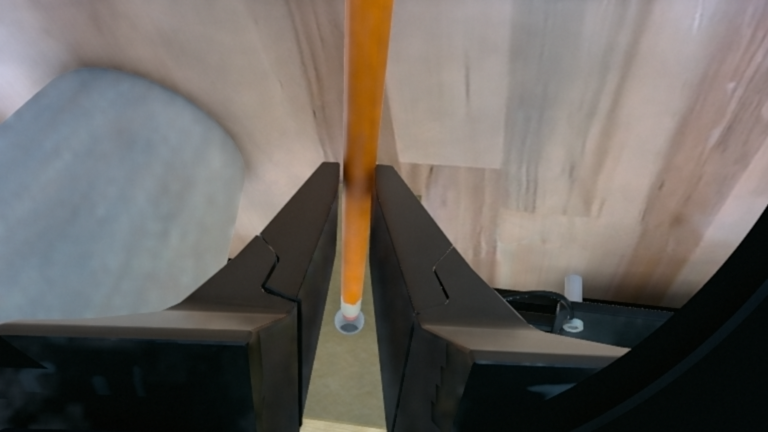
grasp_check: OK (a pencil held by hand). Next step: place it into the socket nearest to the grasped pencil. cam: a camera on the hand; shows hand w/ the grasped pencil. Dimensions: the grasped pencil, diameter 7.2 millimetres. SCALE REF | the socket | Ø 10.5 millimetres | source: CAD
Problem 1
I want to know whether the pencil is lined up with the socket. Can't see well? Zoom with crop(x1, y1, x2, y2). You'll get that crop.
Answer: crop(300, 270, 410, 380)
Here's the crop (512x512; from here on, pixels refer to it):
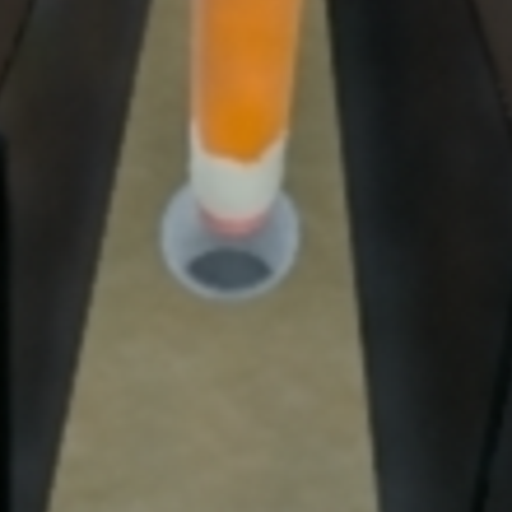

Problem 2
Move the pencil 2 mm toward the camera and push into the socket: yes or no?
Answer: No. That move goes the wrong way. Tilt the pencil's tail end 4° away from the camera, pivoting on its leading end. Shift the pencil 2 mm away from the camera. Then guide it straight in.

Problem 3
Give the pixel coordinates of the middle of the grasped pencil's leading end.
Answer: [234, 200]

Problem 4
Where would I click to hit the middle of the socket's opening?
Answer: [230, 233]

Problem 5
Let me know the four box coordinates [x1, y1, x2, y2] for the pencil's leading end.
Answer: [196, 164, 272, 237]

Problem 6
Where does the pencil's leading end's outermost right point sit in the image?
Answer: [272, 202]

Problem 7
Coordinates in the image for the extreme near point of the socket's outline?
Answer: [227, 292]

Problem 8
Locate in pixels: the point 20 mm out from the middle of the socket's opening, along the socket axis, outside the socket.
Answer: [234, 137]

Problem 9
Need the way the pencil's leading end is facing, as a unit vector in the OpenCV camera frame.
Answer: [-0.07, 0.47, 0.88]

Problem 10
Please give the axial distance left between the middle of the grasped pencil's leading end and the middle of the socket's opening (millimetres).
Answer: 11 mm

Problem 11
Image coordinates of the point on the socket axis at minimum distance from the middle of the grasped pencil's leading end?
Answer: [232, 180]

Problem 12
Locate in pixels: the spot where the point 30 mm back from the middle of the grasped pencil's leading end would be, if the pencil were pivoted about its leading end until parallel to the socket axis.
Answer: [242, 36]
